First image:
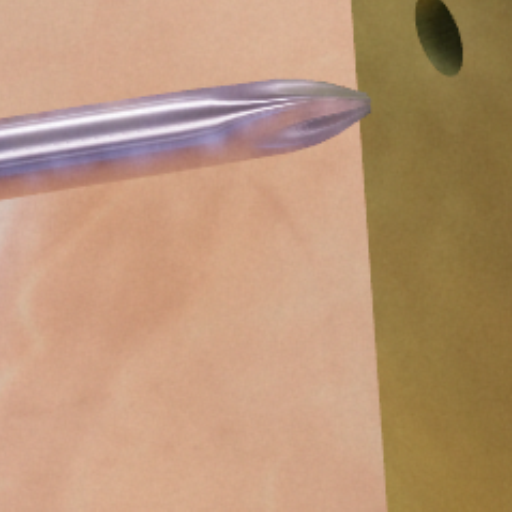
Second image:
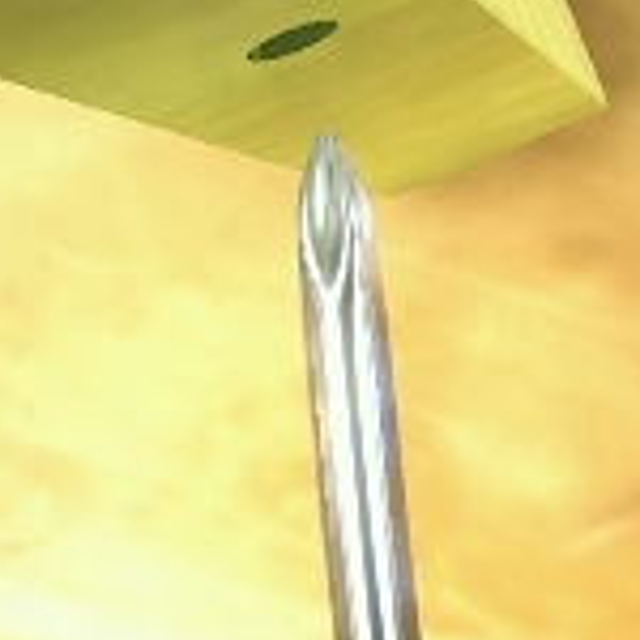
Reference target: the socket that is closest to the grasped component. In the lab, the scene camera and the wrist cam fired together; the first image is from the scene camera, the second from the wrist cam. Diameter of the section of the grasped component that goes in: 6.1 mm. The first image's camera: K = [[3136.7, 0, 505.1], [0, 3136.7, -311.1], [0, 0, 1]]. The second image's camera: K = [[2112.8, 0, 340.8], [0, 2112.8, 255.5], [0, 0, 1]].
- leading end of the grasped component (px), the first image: (368, 102)
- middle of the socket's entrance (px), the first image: (438, 35)
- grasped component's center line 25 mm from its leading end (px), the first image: (53, 151)
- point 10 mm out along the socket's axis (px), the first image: (330, 74)
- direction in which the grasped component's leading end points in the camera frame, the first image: [0.94, -0.11, 0.32]
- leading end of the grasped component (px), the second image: (327, 134)
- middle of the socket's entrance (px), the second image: (292, 41)
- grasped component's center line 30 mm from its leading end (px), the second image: (368, 556)
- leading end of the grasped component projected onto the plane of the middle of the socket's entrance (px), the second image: (296, 56)
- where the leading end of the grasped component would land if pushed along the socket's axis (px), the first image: (434, 78)
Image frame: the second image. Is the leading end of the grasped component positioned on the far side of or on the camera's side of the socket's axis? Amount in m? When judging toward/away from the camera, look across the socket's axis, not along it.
far side, 0.004 m
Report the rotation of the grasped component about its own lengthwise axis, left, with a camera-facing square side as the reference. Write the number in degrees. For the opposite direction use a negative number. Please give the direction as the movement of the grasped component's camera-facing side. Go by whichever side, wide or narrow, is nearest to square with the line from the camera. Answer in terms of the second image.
19
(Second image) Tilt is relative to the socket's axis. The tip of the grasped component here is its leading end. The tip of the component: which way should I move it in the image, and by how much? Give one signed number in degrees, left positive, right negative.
15°
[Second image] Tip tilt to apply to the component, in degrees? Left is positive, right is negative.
+15°
